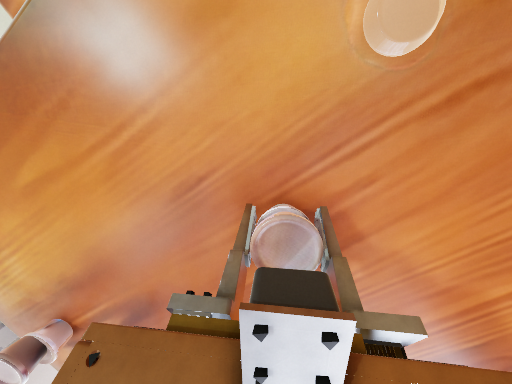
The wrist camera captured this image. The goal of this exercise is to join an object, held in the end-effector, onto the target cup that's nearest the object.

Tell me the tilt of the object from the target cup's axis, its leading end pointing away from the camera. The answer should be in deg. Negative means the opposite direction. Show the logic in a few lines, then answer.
Leading end at (284, 232)
20 mm back along its center line: (285, 245)
If it were straight, that would be at (285, 248)
The difference has a component of 2.3 px towards the camera
At about 1.51 px/mm, that's 2.3 / 1.51 = 1.5 mm
Its tail end leans asin(1.5 / 20) = 4° that way, so its leading end points away from the camera
Final answer: 4

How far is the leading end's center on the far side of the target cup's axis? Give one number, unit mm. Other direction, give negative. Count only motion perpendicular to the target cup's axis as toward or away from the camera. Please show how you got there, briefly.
Leading end at (284, 232), target cup at (284, 235)
Gap along the axis ≈ 3.8 mm
Pushed straight on, it lands at (284, 229)
Its miss has a component of 5.8 px towards the camera
Scale that way ≈ 1.28 px/mm
Offset = 5.8 / 1.28 = 4.5 mm
Final answer: -4.5
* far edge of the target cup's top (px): (285, 260)
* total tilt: 4°
